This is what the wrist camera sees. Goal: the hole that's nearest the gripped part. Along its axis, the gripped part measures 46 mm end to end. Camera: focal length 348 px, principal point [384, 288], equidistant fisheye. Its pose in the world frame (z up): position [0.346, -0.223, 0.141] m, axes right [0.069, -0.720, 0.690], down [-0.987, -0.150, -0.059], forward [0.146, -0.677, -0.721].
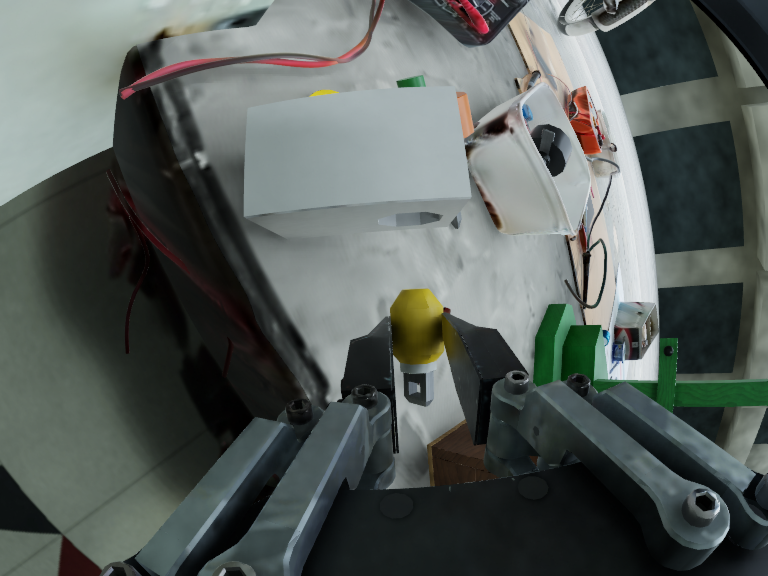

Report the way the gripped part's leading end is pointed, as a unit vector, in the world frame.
[0.98, 0.19, 0.04]
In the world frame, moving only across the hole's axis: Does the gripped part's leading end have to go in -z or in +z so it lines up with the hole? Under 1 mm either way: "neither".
-z
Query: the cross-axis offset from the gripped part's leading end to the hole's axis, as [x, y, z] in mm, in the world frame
[0.3, -1.7, -1.4]
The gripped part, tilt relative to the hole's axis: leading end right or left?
Right
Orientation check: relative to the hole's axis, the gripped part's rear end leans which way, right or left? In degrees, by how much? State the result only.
2 degrees left
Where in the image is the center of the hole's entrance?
[410, 219]
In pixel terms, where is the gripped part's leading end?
[415, 288]
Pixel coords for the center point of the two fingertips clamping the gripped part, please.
[415, 320]
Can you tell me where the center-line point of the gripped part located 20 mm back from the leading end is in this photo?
[417, 340]
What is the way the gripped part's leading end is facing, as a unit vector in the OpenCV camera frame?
[-0.04, -1.00, -0.01]
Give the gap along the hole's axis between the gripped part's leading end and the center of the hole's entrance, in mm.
27.4
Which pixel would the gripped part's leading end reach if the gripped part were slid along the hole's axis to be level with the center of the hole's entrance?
[409, 218]
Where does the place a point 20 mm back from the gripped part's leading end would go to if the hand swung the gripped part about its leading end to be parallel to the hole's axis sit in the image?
[418, 340]
